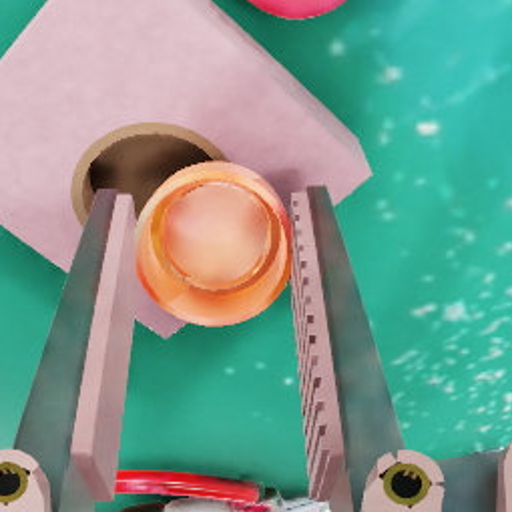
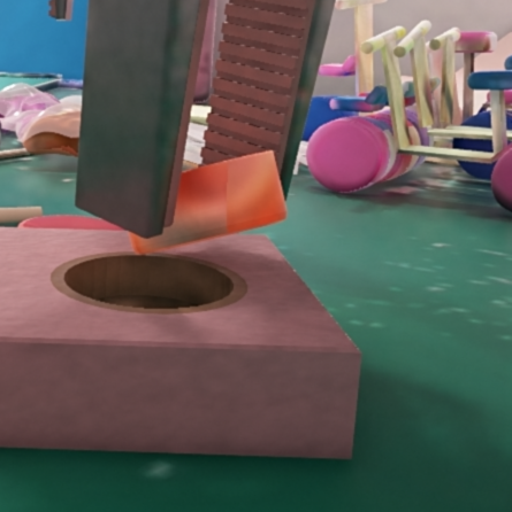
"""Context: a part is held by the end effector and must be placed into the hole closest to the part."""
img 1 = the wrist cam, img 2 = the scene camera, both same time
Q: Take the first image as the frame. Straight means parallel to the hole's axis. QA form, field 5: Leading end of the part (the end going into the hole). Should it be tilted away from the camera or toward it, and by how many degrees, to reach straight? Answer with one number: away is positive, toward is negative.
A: -22°
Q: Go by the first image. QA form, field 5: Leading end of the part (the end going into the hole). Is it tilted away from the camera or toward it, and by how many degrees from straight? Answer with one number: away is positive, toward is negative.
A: 22°
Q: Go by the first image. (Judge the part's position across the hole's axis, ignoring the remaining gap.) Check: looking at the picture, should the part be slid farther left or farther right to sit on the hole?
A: Farther left
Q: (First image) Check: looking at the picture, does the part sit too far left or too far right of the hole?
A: Too far right
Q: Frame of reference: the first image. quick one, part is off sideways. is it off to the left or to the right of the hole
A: to the right
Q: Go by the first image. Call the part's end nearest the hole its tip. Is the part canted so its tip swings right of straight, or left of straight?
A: Right
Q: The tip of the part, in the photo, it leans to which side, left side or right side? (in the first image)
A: right
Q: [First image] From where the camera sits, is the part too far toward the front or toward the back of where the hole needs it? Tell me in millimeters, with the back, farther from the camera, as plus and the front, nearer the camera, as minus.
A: +2.9 mm
